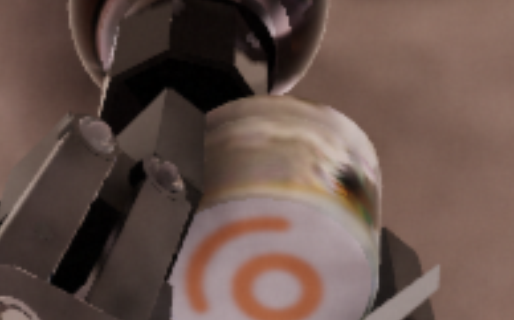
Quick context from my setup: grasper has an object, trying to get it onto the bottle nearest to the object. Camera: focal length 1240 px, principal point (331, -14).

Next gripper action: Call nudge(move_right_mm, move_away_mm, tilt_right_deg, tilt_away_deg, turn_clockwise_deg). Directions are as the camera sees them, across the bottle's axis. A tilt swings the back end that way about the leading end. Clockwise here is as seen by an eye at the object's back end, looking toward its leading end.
nudge(-13.8, -2.1, 4, 1, 0)
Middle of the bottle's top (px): (181, 122)
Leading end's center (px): (273, 185)
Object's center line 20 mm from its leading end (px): (266, 276)
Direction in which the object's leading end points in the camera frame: [0.00, -0.46, 0.89]
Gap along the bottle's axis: 12.5 mm
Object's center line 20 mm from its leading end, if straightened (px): (275, 279)
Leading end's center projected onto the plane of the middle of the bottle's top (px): (271, 135)
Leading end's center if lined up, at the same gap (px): (177, 172)
